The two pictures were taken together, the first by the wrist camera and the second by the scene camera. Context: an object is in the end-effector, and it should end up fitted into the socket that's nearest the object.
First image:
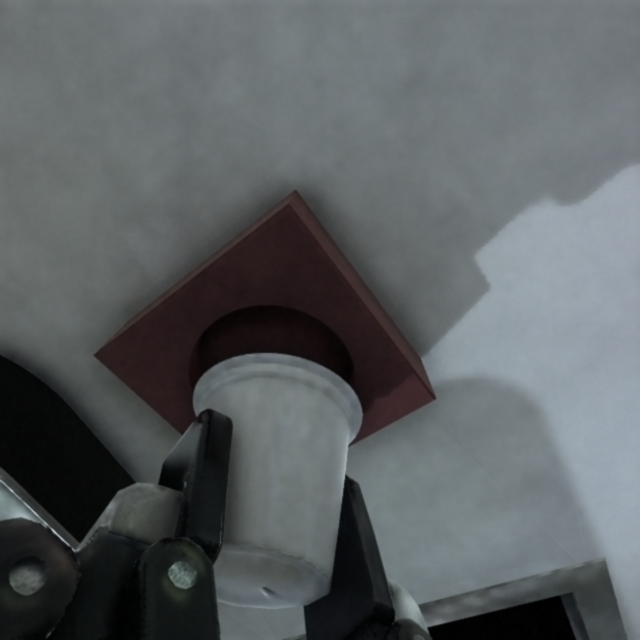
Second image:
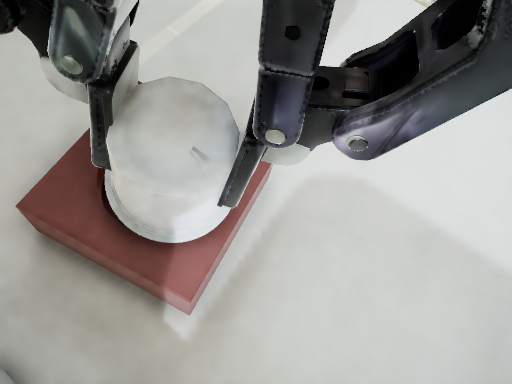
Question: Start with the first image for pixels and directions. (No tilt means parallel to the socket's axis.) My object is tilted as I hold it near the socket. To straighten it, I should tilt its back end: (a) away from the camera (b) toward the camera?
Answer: b
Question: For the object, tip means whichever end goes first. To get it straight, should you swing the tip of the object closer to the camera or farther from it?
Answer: farther
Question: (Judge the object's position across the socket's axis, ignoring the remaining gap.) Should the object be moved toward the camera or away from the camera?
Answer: toward the camera
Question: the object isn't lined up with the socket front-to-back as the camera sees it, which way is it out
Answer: back, away from the camera
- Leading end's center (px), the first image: x=278, y=410
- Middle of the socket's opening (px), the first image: x=271, y=381
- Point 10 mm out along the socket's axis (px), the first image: x=267, y=400
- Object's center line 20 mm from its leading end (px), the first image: x=267, y=471
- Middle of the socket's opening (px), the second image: x=162, y=176
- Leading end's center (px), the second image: x=173, y=178
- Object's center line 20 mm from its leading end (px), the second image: x=174, y=163
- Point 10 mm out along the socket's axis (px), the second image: x=161, y=163
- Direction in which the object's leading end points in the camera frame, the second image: [-0.21, 0.24, 0.95]
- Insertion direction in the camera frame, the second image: [-0.15, 0.46, 0.87]
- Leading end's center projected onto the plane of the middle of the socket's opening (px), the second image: x=174, y=186
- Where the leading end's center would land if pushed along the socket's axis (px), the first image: x=280, y=397
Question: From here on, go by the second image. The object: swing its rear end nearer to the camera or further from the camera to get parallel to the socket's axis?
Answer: Further
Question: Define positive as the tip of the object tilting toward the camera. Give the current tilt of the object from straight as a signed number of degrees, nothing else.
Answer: -14
